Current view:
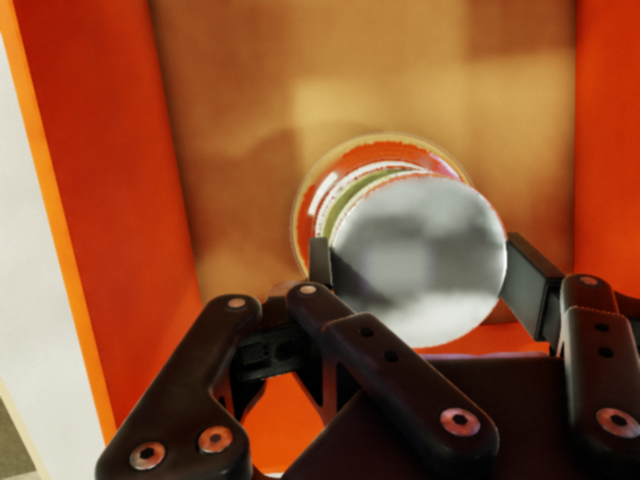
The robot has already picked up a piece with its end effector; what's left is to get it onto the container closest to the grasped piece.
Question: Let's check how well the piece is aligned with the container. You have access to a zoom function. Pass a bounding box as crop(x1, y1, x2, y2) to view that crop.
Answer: crop(220, 70, 540, 390)
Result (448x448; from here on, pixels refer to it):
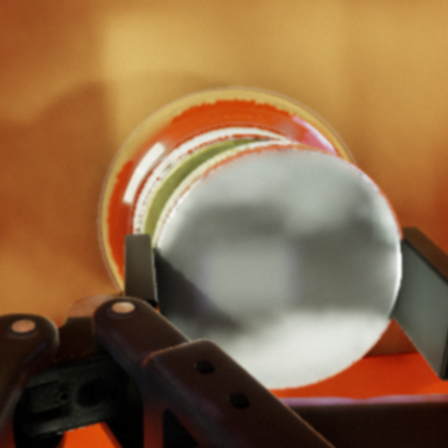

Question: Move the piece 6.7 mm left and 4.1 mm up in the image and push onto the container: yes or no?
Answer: Yes. It's already straight, so go ahead.

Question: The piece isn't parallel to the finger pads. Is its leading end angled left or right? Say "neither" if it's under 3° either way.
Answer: neither

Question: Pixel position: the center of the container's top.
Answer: [243, 243]

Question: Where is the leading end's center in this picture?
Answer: [269, 260]

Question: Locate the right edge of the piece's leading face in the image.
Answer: [388, 261]

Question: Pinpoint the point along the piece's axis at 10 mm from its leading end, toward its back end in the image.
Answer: [277, 269]

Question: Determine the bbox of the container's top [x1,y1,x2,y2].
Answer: [136, 135, 352, 343]

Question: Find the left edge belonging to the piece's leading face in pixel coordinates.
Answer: [150, 260]

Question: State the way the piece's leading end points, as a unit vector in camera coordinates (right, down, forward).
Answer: [0.01, -0.19, 0.98]

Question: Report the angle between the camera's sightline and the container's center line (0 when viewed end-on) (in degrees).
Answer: 15

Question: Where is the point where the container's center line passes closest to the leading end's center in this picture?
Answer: [244, 245]

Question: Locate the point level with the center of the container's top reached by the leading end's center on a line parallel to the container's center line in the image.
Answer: [267, 258]
